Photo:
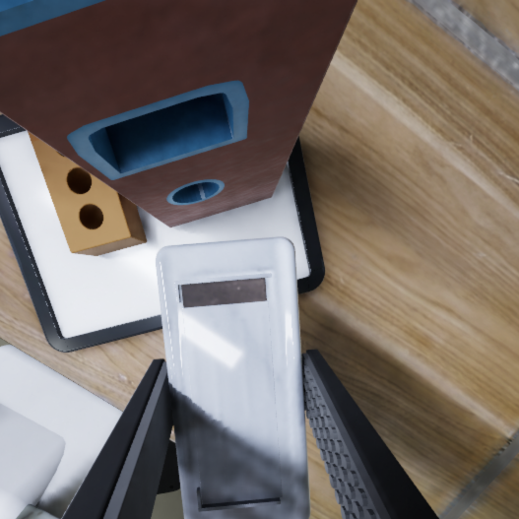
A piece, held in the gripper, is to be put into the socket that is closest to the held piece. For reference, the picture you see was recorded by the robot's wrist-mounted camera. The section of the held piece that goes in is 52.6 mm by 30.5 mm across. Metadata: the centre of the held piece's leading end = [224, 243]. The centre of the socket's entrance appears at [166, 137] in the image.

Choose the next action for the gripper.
Swing the piece's tail end 11 degrees right and 3 degrees away from the camera, pivoting on its leading end. Shift the piece 10.0 mm left and 8.1 mm away from the camera. Then slide it straight in.

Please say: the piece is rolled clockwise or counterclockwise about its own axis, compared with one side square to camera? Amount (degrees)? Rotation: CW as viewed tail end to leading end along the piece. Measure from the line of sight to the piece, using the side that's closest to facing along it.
counterclockwise, 1 degree

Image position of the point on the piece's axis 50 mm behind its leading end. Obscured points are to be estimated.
[235, 367]

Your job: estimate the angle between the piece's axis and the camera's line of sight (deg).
79 degrees

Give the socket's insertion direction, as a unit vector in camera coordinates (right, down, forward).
[-0.28, -0.95, -0.15]

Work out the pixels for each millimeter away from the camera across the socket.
1.5

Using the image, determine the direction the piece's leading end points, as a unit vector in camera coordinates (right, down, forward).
[-0.09, -0.99, -0.10]

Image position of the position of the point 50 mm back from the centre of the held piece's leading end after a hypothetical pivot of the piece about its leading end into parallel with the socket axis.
[258, 361]

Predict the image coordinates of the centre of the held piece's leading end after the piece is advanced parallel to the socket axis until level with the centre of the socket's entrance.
[188, 118]
